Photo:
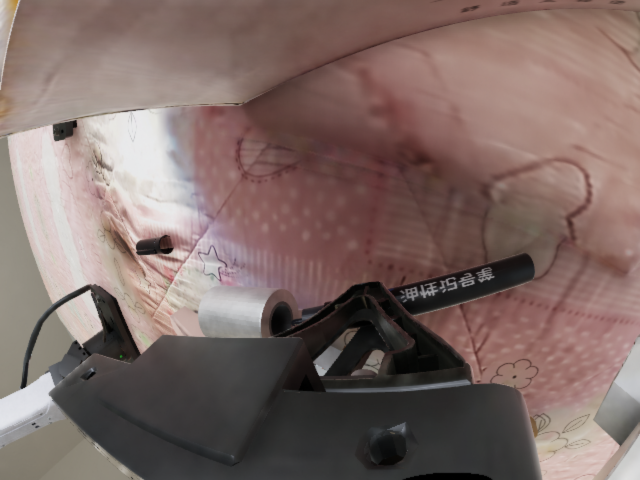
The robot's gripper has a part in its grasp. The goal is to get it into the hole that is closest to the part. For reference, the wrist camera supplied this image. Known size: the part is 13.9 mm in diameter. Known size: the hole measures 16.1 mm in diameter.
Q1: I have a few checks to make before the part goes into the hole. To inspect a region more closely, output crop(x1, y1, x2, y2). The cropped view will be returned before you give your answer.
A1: crop(240, 260, 340, 360)
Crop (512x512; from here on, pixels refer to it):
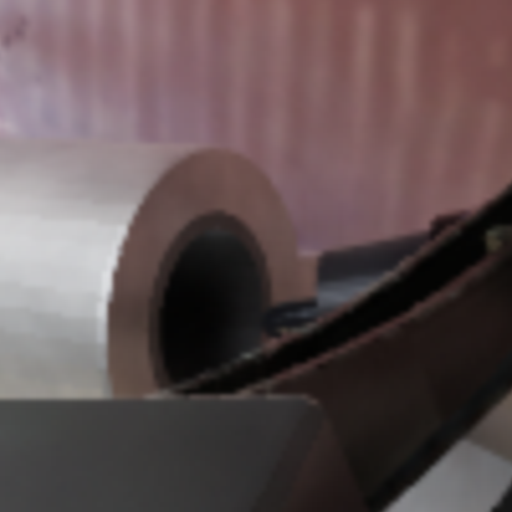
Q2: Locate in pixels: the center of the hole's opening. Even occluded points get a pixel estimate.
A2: [214, 319]
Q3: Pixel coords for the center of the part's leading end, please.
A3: [262, 325]
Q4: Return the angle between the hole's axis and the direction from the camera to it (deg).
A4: 56 degrees
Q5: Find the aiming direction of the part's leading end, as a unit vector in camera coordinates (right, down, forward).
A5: [-0.94, 0.24, 0.24]
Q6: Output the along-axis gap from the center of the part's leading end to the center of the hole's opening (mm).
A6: 2 mm
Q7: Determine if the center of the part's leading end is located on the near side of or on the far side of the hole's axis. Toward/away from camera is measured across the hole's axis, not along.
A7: Far side
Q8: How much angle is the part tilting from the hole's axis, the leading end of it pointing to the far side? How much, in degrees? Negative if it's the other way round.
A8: -9
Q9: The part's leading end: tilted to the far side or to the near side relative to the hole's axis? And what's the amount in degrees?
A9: Near side, 9 degrees
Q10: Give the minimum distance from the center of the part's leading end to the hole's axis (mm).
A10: 5 mm
